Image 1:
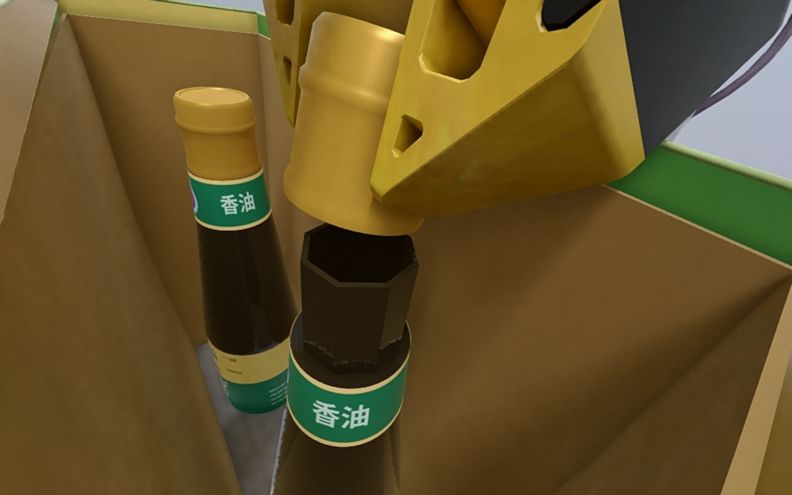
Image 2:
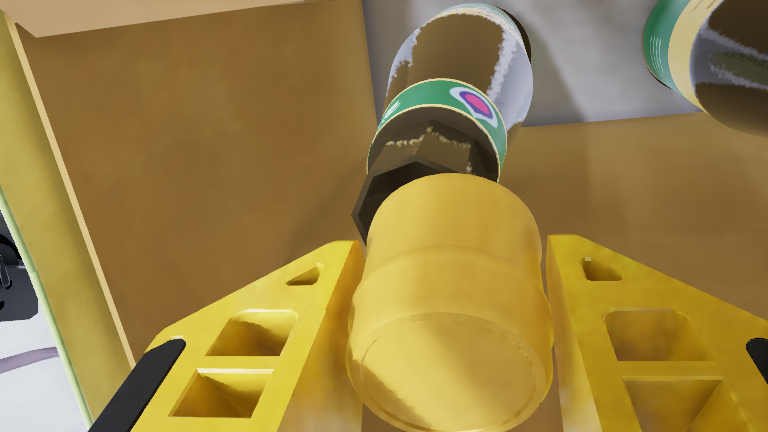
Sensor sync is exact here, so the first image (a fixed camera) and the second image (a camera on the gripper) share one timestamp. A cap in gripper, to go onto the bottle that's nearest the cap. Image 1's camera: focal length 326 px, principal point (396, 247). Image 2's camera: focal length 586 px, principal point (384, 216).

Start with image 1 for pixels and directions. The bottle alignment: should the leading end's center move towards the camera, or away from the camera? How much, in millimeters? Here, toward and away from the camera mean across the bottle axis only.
8 mm towards
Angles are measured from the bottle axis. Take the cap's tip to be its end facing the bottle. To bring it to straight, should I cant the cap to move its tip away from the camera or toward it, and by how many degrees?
Tip away from the camera, 9°
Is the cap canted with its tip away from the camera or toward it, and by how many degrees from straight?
Tip toward the camera, 9°
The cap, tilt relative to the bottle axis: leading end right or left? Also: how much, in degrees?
10° left
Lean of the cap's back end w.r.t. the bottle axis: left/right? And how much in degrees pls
10° right
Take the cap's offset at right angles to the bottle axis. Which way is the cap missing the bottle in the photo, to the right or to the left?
It's missing it to the left.
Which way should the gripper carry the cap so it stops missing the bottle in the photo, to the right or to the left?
It should carry it to the right.
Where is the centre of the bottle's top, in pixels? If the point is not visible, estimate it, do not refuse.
(361, 247)
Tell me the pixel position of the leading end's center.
(355, 200)
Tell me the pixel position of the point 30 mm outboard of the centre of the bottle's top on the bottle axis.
(373, 115)
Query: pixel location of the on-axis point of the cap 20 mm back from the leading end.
(378, 115)
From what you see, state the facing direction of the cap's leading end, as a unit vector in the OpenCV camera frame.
[-0.30, 0.85, 0.44]
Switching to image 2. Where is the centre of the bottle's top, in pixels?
(415, 219)
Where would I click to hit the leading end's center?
(452, 245)
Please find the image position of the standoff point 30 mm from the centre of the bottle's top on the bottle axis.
(391, 288)
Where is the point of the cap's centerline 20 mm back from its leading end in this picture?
(449, 317)
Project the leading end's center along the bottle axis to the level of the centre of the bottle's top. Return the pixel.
(455, 229)
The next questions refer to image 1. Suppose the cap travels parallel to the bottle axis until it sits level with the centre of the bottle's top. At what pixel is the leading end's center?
(354, 227)
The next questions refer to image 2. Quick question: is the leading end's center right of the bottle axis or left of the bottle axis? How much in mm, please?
9 mm right
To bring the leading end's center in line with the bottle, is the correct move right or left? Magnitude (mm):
9 mm left
